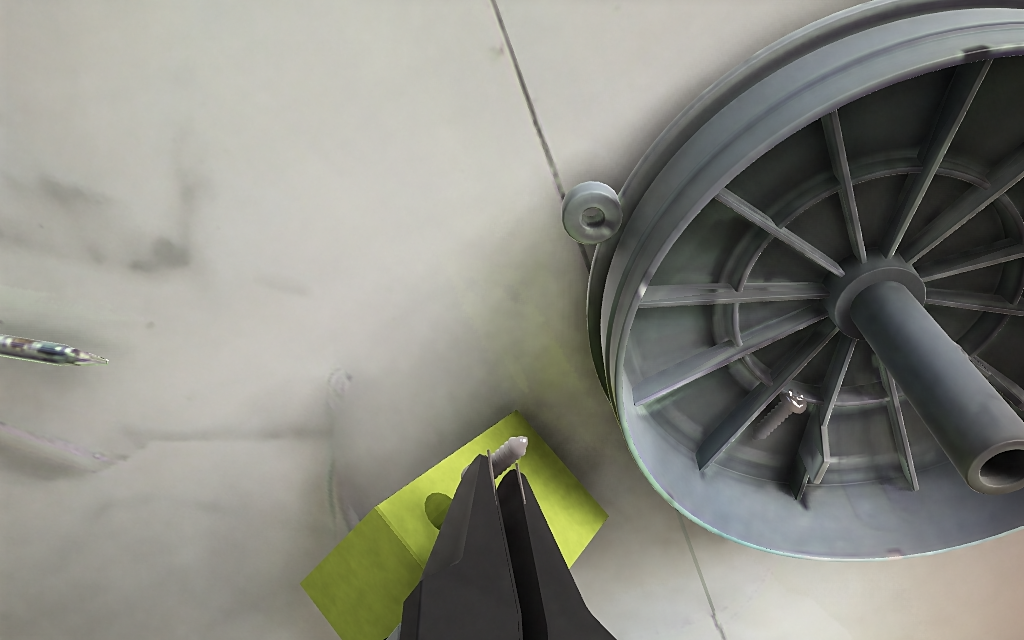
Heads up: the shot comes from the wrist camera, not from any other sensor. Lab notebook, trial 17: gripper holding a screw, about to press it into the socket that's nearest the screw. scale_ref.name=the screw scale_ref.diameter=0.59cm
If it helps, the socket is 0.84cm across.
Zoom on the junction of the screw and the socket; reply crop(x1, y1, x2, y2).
crop(340, 370, 580, 610)
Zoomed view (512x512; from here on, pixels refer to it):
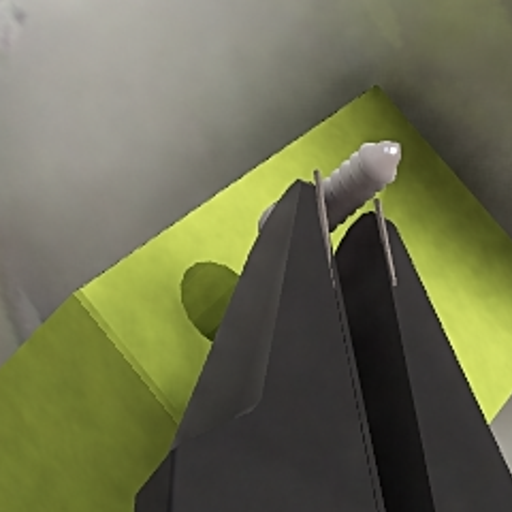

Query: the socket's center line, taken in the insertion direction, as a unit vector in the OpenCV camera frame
[-0.61, 0.65, 0.46]

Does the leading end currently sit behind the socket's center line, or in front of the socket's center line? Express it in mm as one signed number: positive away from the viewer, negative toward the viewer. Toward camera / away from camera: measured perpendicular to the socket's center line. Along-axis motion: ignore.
-5.6

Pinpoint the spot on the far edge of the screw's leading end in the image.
[301, 228]

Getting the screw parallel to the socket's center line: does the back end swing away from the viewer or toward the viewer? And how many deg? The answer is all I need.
4° away

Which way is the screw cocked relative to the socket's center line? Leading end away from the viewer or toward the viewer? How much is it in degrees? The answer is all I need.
4° away

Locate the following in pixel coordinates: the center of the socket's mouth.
[222, 304]

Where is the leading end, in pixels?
[282, 246]

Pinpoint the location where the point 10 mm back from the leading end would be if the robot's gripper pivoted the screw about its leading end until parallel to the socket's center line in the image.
[359, 174]

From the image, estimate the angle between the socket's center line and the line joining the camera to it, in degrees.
48

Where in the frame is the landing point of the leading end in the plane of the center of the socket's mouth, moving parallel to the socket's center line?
[187, 335]

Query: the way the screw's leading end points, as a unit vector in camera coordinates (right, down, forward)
[-0.59, 0.61, 0.53]
